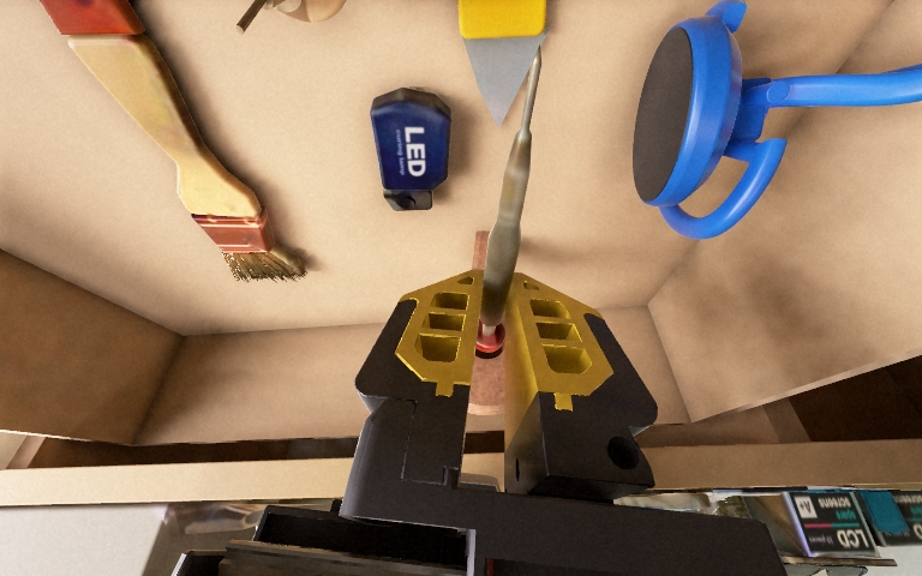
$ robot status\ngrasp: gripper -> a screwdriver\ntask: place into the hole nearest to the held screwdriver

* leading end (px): (487, 337)
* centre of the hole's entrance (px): (486, 340)
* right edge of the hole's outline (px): (505, 344)
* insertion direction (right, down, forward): [-0.01, 0.53, 0.85]
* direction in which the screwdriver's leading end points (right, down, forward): [-0.01, 0.57, 0.82]
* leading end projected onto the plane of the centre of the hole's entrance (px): (486, 340)
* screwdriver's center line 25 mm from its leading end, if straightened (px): (492, 313)
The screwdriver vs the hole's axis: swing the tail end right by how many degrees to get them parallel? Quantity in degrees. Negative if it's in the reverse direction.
1
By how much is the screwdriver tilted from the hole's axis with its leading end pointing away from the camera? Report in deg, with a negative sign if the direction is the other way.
-3
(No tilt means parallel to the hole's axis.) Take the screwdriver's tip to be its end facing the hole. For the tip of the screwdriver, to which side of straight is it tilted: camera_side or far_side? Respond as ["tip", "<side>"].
["tip", "camera_side"]
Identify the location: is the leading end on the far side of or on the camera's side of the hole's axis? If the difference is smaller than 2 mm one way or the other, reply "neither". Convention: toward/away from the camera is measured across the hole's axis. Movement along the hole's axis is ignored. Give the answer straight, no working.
neither
